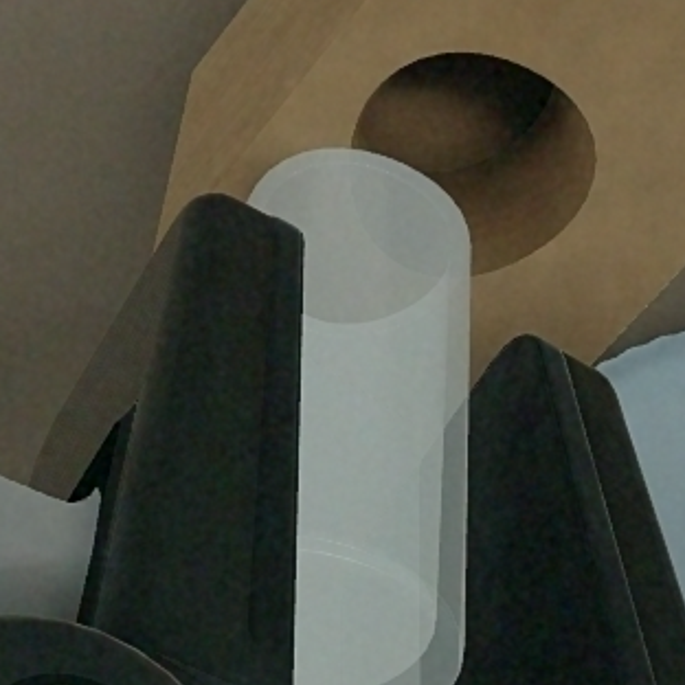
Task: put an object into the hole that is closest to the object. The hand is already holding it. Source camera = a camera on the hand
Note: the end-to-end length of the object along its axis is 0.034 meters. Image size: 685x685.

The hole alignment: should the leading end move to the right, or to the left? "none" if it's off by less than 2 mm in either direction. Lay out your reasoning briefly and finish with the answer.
Leading end at (352, 245), hole at (468, 167)
Gap along the axis ≈ 4.3 mm
Pushed straight in, it lands at (350, 216)
Its miss has a component of 124.1 px to the left
Scale that way ≈ 14.03 px/mm
Offset = 124.1 / 14.03 = 8.8 mm
Final answer: right
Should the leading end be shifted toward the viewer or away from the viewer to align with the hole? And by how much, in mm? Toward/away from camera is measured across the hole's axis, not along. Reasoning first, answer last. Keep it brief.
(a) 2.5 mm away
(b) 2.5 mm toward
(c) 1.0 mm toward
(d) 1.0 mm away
Leading end at (352, 245), hole at (468, 167)
Gap along the axis ≈ 4.3 mm
Pushed straight in, it lands at (350, 216)
Its miss has a component of 31.3 px away from the viewer
Scale that way ≈ 12.6 px/mm
Offset = 31.3 / 12.6 = 2.5 mm
Final answer: b
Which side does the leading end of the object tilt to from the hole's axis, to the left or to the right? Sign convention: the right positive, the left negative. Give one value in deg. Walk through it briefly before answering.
Leading end at (352, 245)
30 mm back along its center line: (315, 585)
If it were straight, that would be at (368, 533)
The difference has a component of 62.3 px to the left
At about 20.07 px/mm, that's 62.3 / 20.07 = 3.1 mm
Its tail end leans asin(3.1 / 30) = 6° that way, so its leading end points to the right
Final answer: 6
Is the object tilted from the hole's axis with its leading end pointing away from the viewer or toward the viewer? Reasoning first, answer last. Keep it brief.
Leading end at (352, 245)
30 mm back along its center line: (315, 585)
If it were straight, that would be at (368, 533)
The difference has a component of 48.5 px away from the viewer
At about 16.15 px/mm, that's 48.5 / 16.15 = 3.0 mm
Its tail end leans asin(3.0 / 30) = 6° that way, so its leading end points toward the viewer
Final answer: toward
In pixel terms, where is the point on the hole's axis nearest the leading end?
(475, 194)
